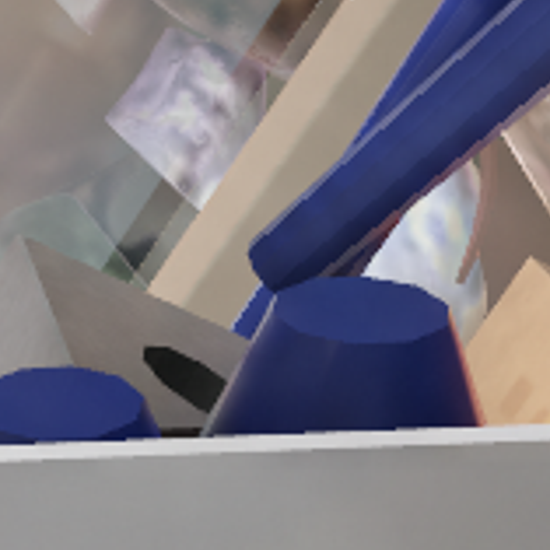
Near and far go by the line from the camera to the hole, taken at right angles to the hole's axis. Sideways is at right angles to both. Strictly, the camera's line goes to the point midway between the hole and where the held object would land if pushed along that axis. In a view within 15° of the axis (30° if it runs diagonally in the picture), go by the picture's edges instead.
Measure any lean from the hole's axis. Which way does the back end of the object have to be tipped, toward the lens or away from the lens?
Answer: Away from the lens
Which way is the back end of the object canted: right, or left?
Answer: It's canted right.
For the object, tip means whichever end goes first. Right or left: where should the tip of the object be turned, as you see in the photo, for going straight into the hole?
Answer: right
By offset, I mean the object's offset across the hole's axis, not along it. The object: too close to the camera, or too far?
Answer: Too far
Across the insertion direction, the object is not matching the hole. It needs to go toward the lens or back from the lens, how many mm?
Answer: Toward the lens, 4.5 mm.
